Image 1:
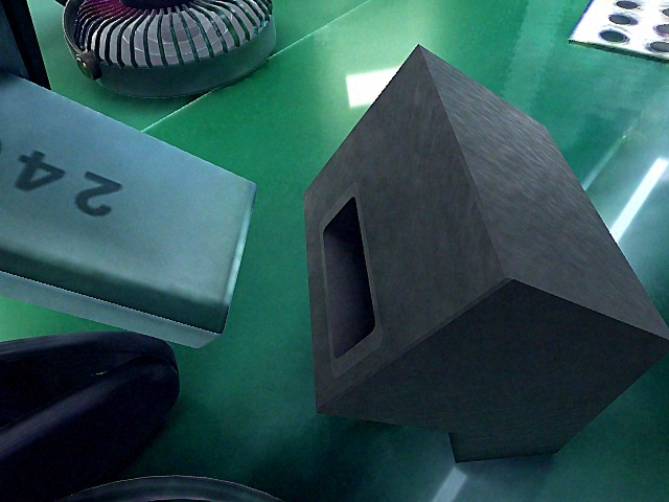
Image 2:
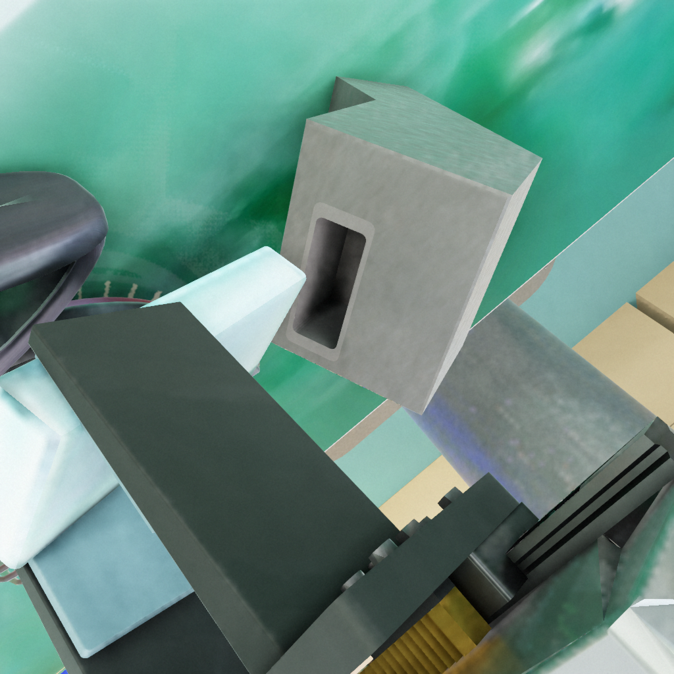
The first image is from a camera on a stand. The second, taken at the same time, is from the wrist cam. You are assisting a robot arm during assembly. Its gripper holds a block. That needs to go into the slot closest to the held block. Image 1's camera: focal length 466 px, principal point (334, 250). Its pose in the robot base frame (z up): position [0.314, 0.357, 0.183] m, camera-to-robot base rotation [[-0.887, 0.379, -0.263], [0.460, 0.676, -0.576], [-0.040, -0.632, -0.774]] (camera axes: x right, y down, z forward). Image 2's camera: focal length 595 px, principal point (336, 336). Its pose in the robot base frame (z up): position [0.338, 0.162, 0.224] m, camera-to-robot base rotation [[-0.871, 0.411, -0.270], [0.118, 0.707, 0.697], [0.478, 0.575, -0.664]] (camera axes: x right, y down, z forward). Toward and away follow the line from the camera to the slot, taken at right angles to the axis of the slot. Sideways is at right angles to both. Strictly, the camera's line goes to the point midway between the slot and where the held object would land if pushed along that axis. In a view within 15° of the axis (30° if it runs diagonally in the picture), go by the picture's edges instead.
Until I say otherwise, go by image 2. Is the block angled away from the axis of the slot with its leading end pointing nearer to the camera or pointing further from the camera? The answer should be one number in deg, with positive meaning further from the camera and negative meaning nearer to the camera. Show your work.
Leading end at (259, 313)
50 mm back along its center line: (150, 386)
If it were straight, that would be at (146, 396)
The difference has a component of 9.0 px nearer to the camera
At about 2.69 px/mm, that's 9.0 / 2.69 = 3.3 mm
Its rear end leans asin(3.3 / 50) = 4° that way, so its leading end points further from the camera
Final answer: 4
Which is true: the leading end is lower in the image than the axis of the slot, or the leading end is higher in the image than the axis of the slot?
higher
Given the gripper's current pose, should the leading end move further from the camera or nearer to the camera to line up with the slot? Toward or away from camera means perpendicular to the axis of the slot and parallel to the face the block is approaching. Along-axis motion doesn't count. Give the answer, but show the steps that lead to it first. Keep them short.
Image 2: leading end at (259, 313), slot at (326, 286)
Image 1: leading end at (232, 264), slot at (345, 271)
Let g be the gap along the axis, d the offset away from image 2's camera, and s the offset downward in image 2
s ≈ -6.3 mm
In image 2 it looks 21.0 mm out along the axis: 0.56 g + 0.83 d + 0.02 s = 21.0
In image 1 it looks 27.9 mm out along the axis: 0.87 g - 0.08 d - 0.49 s = 27.9
Solving: g = 29.1 mm, d = 5.8 mm
Final answer: nearer
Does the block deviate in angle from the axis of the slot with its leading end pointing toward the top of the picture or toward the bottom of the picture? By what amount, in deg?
down, 1°
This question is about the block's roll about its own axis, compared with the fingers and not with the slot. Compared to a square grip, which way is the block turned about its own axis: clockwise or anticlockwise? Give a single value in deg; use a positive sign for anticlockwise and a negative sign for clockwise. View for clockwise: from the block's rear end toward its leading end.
-1
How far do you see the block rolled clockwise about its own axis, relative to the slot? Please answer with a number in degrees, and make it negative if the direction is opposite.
14
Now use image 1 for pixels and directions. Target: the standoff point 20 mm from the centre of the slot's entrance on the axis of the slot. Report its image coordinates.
(280, 251)
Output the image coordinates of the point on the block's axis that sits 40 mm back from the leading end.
(62, 202)
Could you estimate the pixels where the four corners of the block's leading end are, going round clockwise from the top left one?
(261, 182), (225, 337), (202, 351), (238, 208)
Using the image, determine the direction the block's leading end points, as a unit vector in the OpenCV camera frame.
[0.83, 0.35, 0.43]
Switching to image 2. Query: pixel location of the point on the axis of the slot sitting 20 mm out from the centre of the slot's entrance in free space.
(298, 309)
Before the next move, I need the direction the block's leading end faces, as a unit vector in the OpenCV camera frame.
[0.39, -0.37, 0.84]
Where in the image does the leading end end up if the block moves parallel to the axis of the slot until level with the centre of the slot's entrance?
(304, 280)
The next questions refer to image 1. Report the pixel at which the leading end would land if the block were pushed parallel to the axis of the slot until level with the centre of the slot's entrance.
(329, 292)
